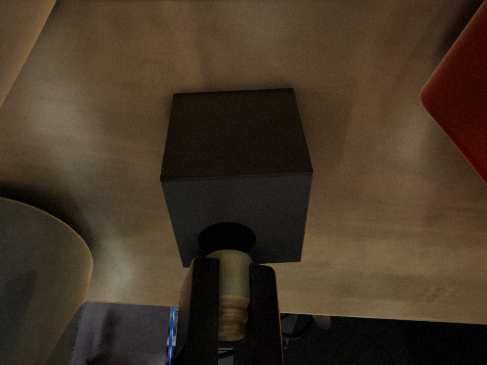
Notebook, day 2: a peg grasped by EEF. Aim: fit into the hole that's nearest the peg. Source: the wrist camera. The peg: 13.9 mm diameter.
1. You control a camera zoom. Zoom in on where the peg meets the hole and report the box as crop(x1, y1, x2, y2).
crop(140, 160, 340, 360)
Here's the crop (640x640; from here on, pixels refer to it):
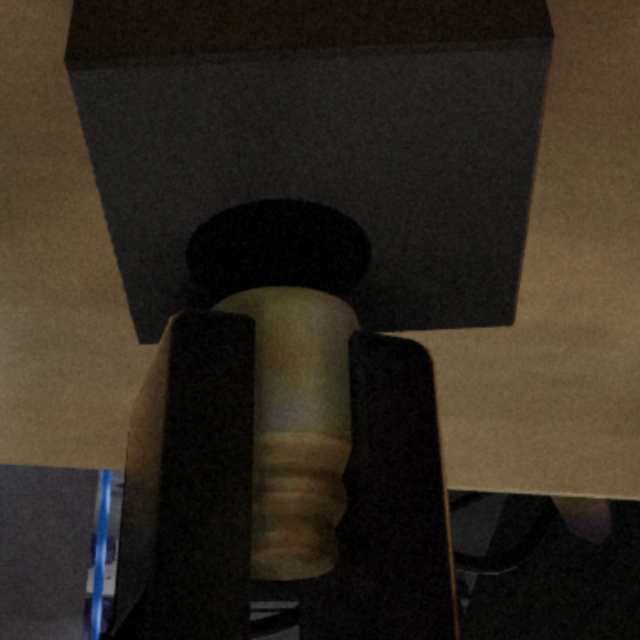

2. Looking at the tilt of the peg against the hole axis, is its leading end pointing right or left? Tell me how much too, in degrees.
right, 1°

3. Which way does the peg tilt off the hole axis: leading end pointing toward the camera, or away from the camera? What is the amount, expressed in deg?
toward, 8°

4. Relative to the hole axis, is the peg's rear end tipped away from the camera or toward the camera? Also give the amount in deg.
away, 8°

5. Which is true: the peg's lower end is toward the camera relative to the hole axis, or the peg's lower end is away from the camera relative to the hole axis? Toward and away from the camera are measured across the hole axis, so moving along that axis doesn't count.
away

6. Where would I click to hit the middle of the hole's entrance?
(279, 257)

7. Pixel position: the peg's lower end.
(282, 318)

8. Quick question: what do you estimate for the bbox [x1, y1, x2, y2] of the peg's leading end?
[203, 282, 360, 350]

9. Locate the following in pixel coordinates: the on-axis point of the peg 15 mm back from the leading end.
(281, 492)

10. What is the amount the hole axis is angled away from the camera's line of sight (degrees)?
54°

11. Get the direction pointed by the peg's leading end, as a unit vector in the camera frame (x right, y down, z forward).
[-0.02, -0.80, 0.60]

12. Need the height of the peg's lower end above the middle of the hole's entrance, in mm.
3.1 mm

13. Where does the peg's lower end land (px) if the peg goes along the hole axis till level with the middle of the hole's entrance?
(281, 288)
